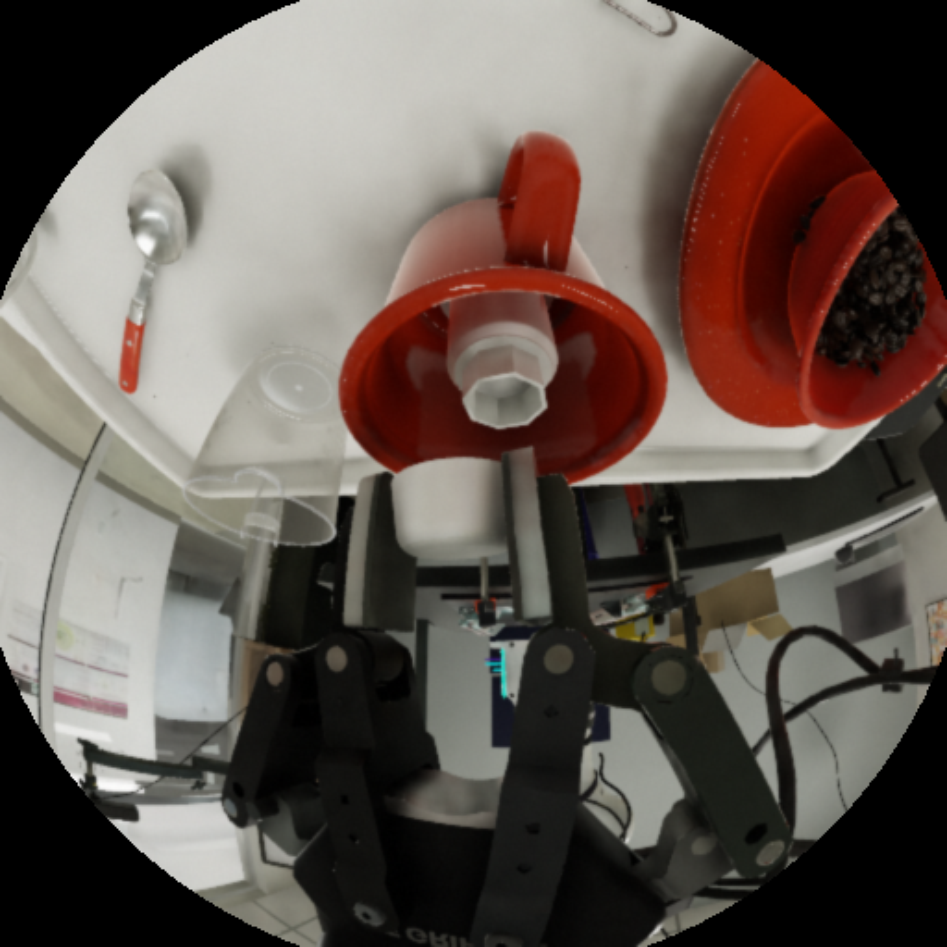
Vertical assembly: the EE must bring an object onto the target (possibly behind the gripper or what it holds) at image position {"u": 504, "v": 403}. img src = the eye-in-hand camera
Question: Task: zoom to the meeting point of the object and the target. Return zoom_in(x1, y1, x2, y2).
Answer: zoom_in(300, 300, 590, 590)
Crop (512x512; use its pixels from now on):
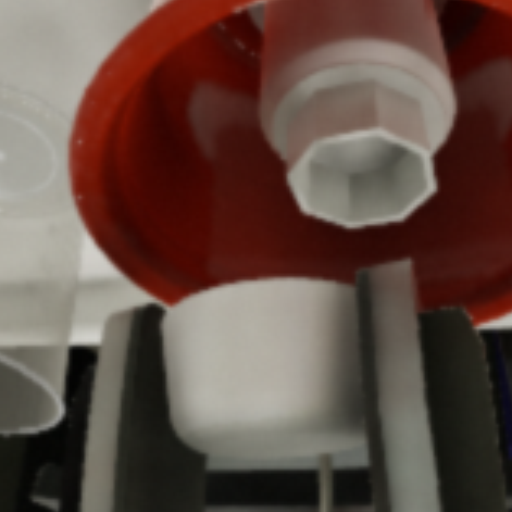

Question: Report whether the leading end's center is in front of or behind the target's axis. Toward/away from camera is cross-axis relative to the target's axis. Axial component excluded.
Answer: in front

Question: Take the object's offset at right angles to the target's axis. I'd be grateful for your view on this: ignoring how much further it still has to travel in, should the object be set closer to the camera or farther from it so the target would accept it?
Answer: farther

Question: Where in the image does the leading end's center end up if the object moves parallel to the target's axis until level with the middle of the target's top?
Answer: (280, 170)

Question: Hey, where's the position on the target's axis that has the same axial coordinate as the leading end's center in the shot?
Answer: (371, 335)

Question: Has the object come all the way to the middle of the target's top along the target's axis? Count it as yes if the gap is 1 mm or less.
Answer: no

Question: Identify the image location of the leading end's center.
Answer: (275, 326)

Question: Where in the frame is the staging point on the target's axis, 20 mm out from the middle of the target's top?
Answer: (368, 281)

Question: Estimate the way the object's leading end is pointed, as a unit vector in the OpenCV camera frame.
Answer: [-0.07, -0.93, 0.37]

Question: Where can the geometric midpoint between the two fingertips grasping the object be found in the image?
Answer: (272, 311)

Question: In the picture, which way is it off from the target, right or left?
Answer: left

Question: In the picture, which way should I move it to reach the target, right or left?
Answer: right

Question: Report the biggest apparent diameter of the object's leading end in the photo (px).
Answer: 227

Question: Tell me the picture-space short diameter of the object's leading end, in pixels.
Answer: 81

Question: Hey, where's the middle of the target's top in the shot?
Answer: (361, 182)

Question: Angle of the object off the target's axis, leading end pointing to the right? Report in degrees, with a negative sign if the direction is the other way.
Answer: -4

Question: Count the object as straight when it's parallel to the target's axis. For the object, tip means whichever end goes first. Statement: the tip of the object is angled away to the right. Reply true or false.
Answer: false

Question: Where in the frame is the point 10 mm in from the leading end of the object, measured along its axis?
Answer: (279, 394)

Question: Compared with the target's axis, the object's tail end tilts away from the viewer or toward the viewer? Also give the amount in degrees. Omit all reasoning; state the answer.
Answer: 8° away
